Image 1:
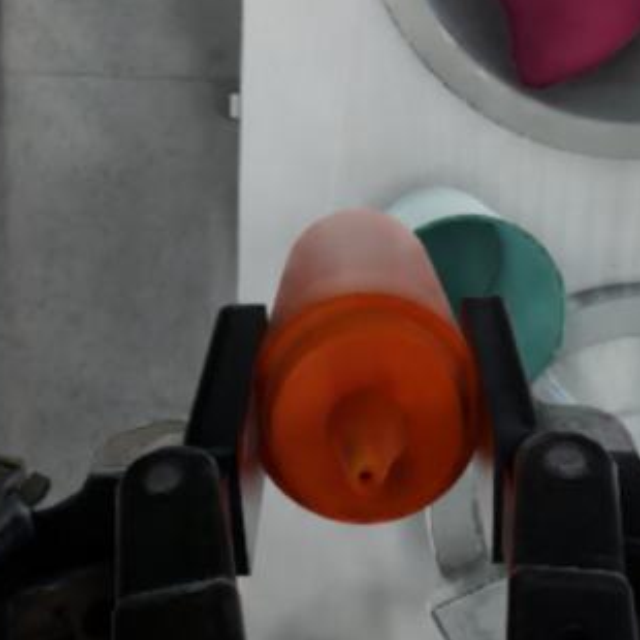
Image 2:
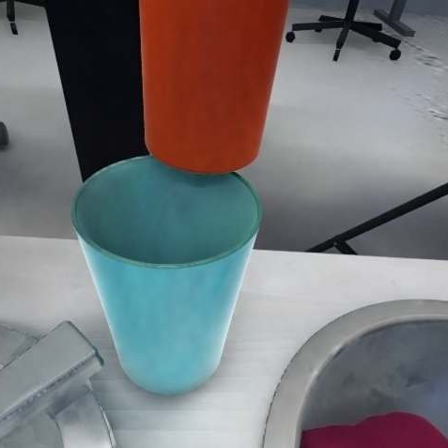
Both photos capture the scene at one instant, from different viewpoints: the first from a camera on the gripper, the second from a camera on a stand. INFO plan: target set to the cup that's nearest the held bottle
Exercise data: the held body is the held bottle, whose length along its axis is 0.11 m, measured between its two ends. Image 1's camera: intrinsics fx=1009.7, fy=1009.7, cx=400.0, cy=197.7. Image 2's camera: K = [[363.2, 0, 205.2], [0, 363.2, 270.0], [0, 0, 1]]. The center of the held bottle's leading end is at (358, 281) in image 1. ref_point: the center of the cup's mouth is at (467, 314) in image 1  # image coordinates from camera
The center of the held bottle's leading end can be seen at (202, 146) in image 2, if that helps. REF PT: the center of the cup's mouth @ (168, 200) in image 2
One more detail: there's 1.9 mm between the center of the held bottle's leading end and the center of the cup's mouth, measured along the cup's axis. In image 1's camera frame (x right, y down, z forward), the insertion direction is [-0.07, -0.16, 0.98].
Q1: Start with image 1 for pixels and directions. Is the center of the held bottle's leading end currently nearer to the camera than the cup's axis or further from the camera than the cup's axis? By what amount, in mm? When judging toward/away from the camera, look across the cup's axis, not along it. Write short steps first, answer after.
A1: Image 1: leading end at (358, 281), cup at (467, 314)
Image 2: leading end at (202, 146), cup at (168, 200)
Let g be the gap along the axis, d the offset away from image 1's camera, and s the offset to the right in image 1
s ≈ -21.7 mm
In image 1 it looks -17.5 mm out along the axis: 0.31 g + 0.94 d + 0.14 s = -17.5
In image 2 it looks 15.9 mm out along the axis: 0.82 g - 0.14 d - 0.56 s = 15.9
Solving: g = 1.8 mm, d = -16.0 mm
Answer: 16.0 mm nearer

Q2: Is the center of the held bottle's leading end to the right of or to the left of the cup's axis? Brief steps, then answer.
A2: Leading end at (358, 281), cup at (467, 314)
Gap along the axis ≈ 1.9 mm
Pushed straight in, it lands at (357, 279)
Its miss has a component of 94.3 px to the left
Scale that way ≈ 4.34 px/mm
Offset = 94.3 / 4.34 = 21.7 mm
Answer: Left

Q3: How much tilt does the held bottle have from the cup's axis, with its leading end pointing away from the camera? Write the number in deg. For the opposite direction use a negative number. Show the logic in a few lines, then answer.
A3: Leading end at (358, 281)
50 mm back along its center line: (362, 344)
If it were straight, that would be at (365, 350)
The difference has a component of 6.7 px nearer to the camera
At about 5.4 px/mm, that's 6.7 / 5.4 = 1.2 mm
Its back end leans asin(1.2 / 50) = 1° that way, so its leading end points further from the camera
Answer: 1

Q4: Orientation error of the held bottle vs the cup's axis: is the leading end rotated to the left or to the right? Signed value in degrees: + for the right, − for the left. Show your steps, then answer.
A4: Leading end at (358, 281)
50 mm back along its center line: (362, 344)
If it were straight, that would be at (365, 350)
The difference has a component of 1.9 px to the left
At about 5.62 px/mm, that's 1.9 / 5.62 = 0.3 mm
Its back end leans asin(0.3 / 50) = 0° that way
Answer: 0

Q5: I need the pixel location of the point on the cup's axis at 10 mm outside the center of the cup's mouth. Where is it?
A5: (473, 327)

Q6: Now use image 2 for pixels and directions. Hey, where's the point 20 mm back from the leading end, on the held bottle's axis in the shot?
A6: (208, 73)

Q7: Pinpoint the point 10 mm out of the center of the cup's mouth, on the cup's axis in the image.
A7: (168, 164)

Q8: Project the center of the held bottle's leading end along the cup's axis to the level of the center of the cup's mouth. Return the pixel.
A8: (202, 152)
